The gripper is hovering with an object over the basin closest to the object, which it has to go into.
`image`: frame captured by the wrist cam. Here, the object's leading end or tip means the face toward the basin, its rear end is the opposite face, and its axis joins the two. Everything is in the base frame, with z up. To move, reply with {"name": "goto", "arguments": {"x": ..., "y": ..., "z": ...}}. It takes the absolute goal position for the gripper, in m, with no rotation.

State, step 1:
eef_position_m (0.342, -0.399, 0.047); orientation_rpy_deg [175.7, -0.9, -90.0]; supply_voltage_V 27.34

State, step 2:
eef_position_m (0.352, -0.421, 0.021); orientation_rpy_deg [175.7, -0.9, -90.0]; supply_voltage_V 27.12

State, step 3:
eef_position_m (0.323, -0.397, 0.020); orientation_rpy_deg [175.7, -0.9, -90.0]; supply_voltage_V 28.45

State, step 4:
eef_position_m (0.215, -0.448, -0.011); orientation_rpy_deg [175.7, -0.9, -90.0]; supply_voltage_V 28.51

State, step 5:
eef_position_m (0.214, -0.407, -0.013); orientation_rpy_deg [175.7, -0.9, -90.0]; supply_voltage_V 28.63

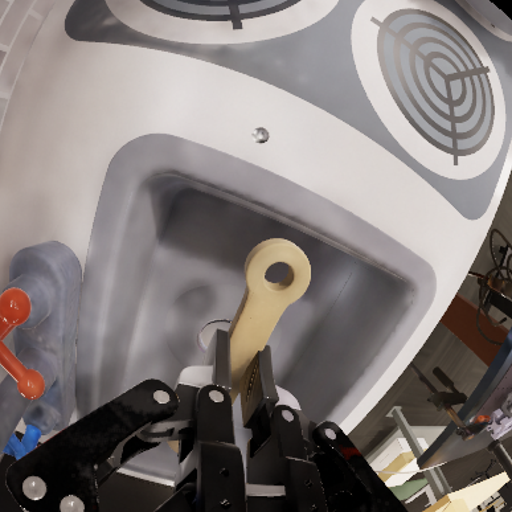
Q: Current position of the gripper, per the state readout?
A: (0.214, -0.407, -0.013)
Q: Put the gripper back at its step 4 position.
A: {"name": "goto", "arguments": {"x": 0.215, "y": -0.448, "z": -0.011}}
